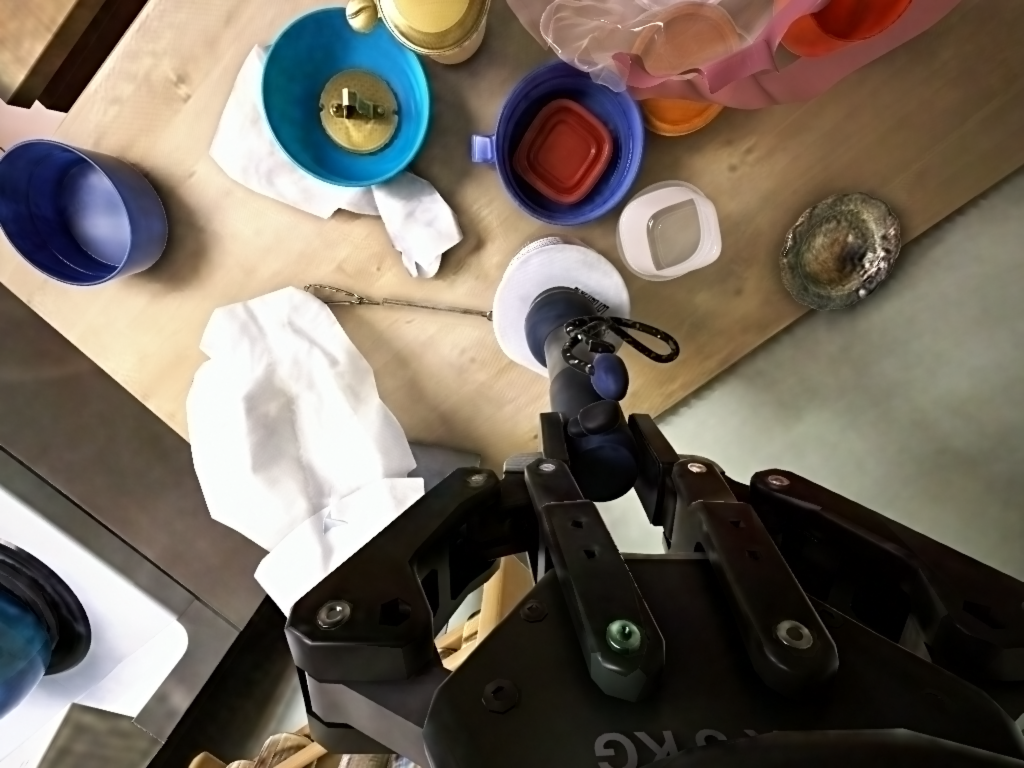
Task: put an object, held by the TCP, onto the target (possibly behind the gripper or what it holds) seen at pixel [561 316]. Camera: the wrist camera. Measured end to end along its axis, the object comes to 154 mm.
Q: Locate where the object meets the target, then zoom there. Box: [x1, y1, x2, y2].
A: [450, 230, 700, 480]
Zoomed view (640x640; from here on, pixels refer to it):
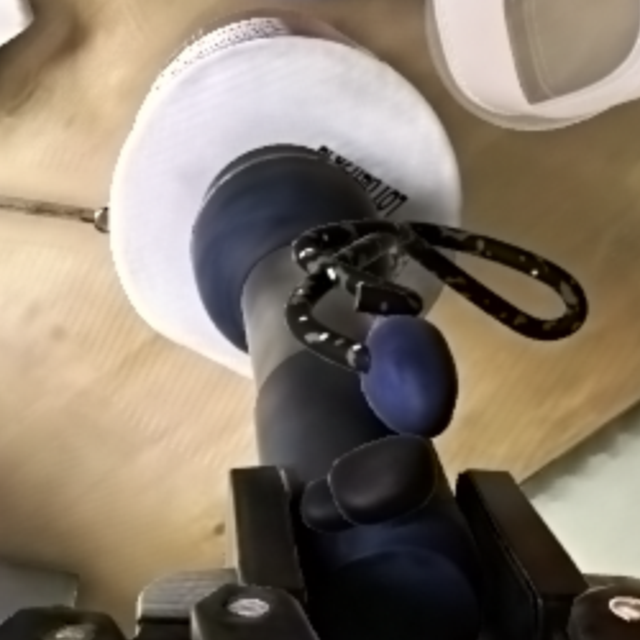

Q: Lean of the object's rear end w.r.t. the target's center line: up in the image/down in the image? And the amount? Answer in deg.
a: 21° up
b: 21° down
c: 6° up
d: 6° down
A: d

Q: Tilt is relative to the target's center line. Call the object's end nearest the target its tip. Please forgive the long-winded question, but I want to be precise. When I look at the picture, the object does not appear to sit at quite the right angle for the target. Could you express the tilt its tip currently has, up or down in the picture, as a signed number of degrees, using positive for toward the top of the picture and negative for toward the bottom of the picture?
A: +6°

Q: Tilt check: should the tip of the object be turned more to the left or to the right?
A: right

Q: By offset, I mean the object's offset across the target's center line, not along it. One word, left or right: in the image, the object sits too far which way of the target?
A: left

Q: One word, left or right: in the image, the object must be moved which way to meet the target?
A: right

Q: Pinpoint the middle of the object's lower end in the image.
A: [279, 223]

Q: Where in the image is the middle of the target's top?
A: [285, 220]

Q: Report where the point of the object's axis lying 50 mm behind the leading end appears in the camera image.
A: [301, 304]

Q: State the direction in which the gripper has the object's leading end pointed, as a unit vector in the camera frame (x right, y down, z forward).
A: [0.00, -0.45, 0.89]

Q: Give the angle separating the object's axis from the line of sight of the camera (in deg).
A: 19°

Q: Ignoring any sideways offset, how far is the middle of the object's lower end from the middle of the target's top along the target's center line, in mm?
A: Can't tell exactly when looking along the axis: about 0 to 26 mm. A look from the side would settle it.

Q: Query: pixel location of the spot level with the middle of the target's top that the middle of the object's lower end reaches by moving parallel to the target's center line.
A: [278, 218]
